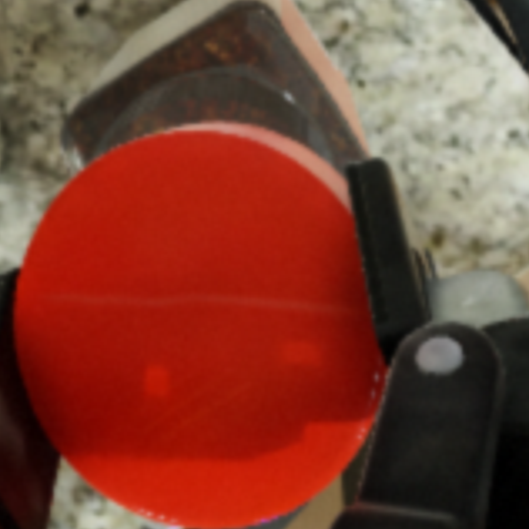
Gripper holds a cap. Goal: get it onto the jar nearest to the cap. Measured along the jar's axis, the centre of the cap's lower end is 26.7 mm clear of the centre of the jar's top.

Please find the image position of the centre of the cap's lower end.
(220, 295)

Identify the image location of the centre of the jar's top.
(209, 228)

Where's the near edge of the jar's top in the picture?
(227, 98)

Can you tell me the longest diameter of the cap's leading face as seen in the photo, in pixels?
355 px

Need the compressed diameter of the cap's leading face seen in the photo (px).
331 px

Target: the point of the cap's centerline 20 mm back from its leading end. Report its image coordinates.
(193, 323)

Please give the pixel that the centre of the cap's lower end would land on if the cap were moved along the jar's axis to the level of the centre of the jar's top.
(228, 234)

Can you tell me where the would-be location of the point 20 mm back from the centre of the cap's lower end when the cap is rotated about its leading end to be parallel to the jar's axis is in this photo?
(213, 355)

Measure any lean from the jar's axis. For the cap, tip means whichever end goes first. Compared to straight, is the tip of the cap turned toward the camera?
No

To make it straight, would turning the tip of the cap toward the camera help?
Yes

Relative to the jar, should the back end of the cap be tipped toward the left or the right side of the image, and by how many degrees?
Toward the right side, 10.2 degrees

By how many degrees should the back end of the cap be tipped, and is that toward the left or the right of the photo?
10.2°, toward the right.

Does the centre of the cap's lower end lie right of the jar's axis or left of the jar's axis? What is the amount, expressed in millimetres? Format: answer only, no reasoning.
Right, 4 mm

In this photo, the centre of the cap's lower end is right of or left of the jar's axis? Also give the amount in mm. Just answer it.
Right, 4 mm

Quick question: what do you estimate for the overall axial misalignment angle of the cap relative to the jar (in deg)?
15.4 degrees
